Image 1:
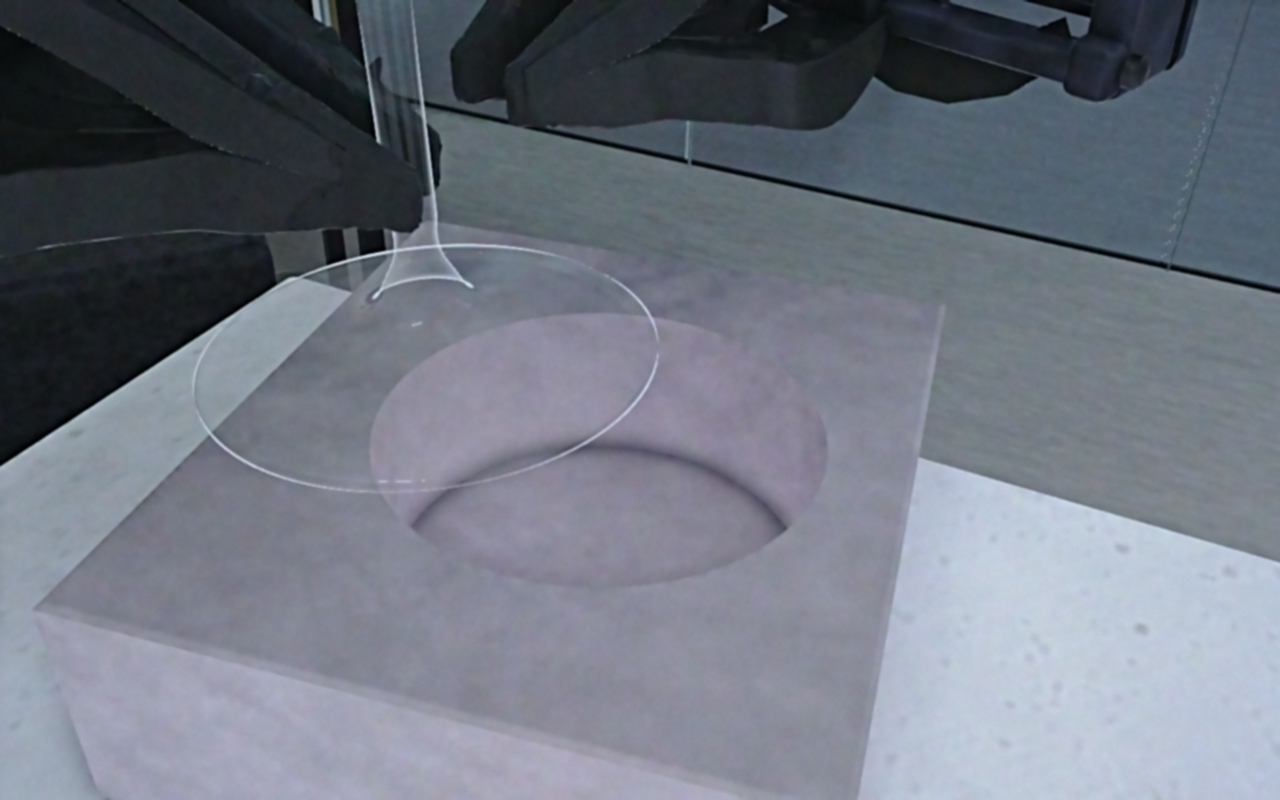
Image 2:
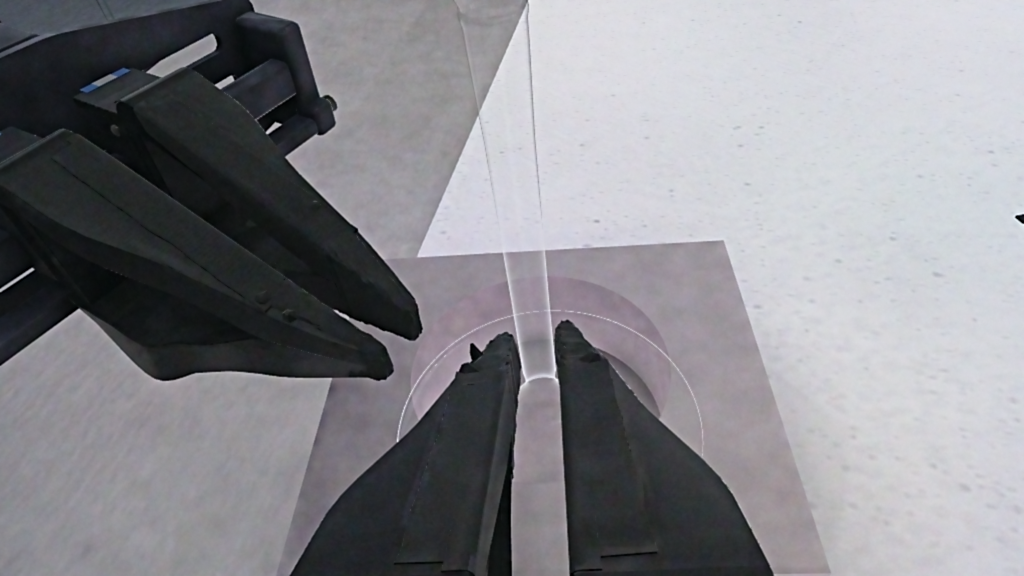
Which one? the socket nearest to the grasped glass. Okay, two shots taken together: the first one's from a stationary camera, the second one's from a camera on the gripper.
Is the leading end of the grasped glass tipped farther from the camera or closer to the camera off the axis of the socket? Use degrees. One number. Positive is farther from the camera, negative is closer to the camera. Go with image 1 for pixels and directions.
-1

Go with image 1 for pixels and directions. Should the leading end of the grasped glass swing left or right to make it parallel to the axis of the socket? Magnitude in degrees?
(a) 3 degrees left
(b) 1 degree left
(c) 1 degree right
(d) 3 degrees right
a

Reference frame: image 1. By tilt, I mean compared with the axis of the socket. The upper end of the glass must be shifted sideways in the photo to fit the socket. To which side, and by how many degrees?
Right, 3°

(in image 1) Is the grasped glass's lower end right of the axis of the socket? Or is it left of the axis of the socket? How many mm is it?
left, 28.5 mm

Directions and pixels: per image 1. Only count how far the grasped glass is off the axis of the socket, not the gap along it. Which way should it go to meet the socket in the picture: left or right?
Right

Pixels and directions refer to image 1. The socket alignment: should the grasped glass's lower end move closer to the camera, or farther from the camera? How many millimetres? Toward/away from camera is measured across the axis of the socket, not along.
closer, 9.0 mm
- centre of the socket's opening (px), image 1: [600, 429]
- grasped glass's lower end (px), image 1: [431, 357]
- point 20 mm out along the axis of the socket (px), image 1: [601, 330]
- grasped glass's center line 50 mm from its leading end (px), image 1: [391, 73]
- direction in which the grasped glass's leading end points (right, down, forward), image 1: [0.02, 0.83, 0.56]
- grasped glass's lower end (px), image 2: [546, 429]
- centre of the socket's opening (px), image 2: [538, 364]
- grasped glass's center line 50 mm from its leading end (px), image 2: [533, 301]
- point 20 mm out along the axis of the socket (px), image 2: [533, 320]
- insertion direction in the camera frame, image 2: [0.10, 0.71, 0.69]
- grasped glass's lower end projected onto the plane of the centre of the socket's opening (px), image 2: [549, 450]
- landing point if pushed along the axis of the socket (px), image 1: [436, 406]
